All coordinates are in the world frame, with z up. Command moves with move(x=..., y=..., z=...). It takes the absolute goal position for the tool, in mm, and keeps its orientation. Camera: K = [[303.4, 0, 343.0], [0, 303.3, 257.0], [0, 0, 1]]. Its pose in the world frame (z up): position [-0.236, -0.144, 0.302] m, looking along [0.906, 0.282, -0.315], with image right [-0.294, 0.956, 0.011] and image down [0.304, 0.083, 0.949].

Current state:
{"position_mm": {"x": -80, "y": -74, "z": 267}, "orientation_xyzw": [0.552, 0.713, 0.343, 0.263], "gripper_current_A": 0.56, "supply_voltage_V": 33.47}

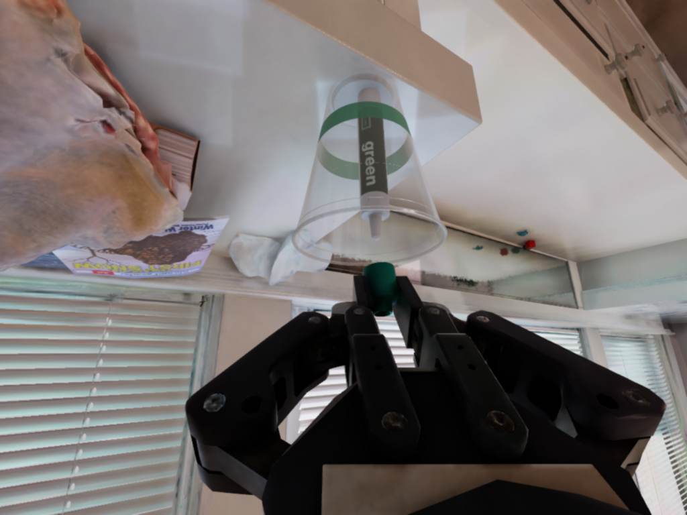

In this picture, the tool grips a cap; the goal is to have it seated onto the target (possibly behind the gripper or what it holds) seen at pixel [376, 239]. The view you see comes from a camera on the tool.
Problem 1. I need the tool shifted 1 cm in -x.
move(x=-90, y=-74, z=267)
